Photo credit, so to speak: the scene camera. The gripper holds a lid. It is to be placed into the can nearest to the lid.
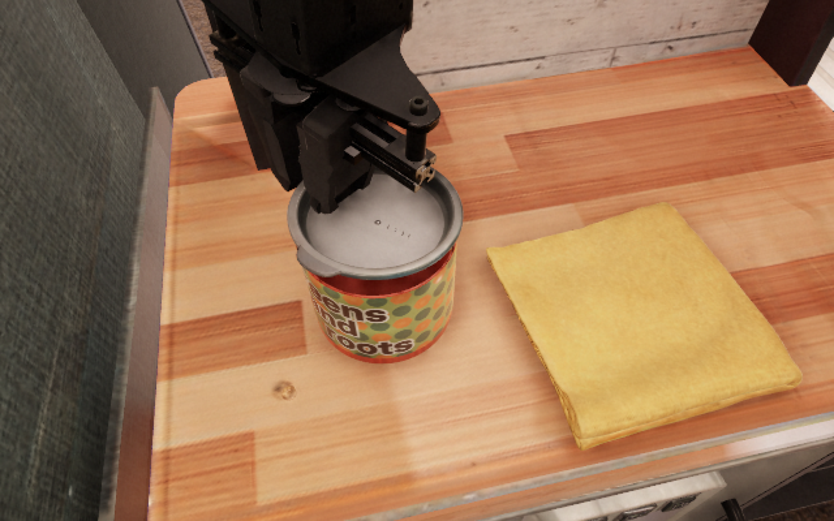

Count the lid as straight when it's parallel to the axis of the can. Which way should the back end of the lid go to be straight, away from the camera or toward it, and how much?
Toward the camera, 3 degrees.

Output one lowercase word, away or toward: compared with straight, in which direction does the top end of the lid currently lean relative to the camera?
away

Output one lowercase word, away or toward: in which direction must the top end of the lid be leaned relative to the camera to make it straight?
toward

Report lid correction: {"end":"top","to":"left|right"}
{"end":"top","to":"left"}

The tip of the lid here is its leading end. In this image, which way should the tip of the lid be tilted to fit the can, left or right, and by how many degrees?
Right, 3 degrees

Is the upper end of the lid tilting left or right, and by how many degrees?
Right, 3 degrees
